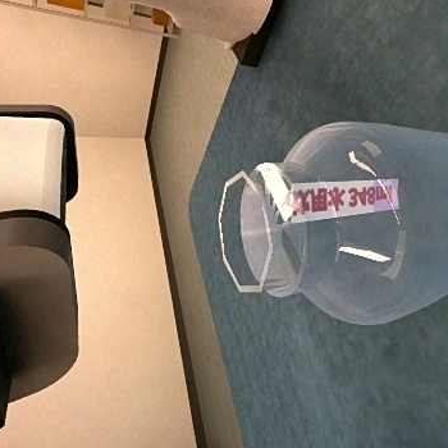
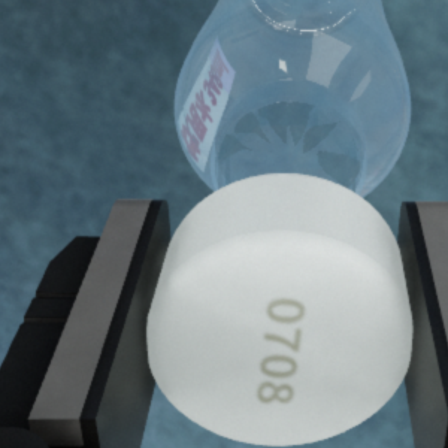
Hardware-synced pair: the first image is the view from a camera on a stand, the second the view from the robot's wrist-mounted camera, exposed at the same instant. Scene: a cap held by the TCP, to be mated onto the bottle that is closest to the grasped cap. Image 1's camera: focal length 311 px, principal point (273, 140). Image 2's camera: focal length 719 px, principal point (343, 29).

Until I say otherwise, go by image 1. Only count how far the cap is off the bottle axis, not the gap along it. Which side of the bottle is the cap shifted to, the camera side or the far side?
The camera side, 6.3 mm.

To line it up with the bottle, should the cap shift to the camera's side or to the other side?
the other side

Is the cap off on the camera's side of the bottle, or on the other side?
the camera's side

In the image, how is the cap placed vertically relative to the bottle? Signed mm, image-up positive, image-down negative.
+6.3 mm
